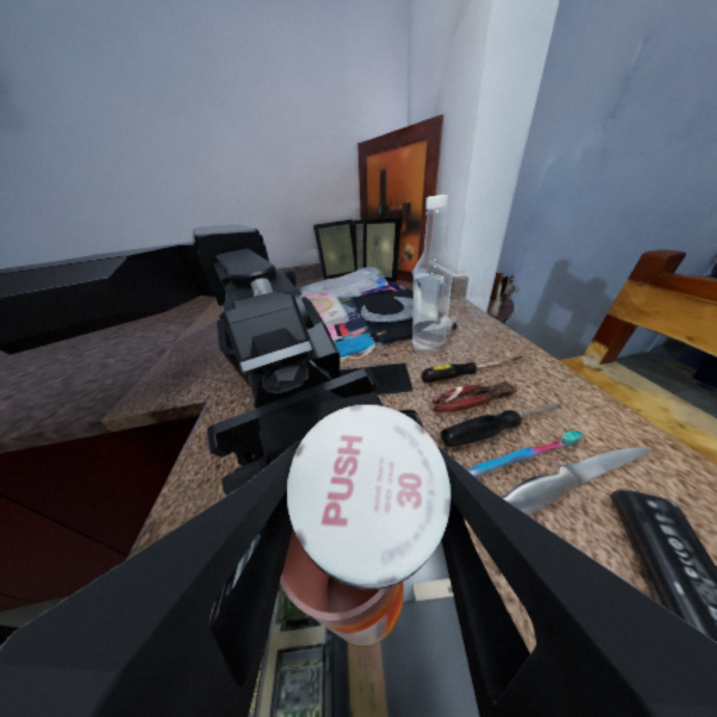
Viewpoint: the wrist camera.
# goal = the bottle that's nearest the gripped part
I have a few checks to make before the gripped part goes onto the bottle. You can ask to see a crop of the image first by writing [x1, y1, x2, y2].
[200, 377, 540, 717]
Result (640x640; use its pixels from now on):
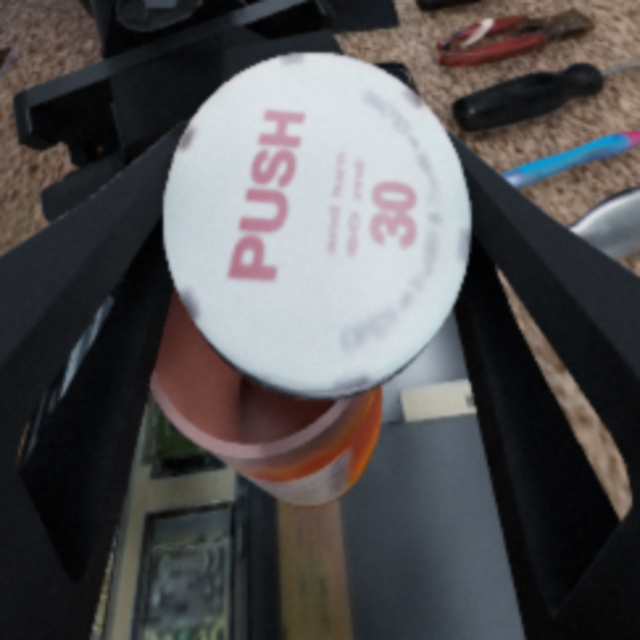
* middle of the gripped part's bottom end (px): (314, 203)
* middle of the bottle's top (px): (261, 277)
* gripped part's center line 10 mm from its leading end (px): (315, 189)
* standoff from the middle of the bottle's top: 8.6 mm
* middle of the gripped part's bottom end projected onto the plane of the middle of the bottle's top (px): (318, 223)
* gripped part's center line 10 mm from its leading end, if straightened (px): (310, 178)
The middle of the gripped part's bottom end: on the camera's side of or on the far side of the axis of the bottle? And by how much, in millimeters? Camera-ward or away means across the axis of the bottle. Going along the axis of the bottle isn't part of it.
5.9 mm to the far side
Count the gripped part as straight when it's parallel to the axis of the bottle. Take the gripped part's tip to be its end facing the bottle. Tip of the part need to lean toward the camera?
Yes
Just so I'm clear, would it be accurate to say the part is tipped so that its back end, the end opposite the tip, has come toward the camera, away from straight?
Yes
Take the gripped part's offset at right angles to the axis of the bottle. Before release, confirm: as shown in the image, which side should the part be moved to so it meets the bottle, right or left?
Left
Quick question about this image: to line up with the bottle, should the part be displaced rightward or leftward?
It should be displaced leftward.
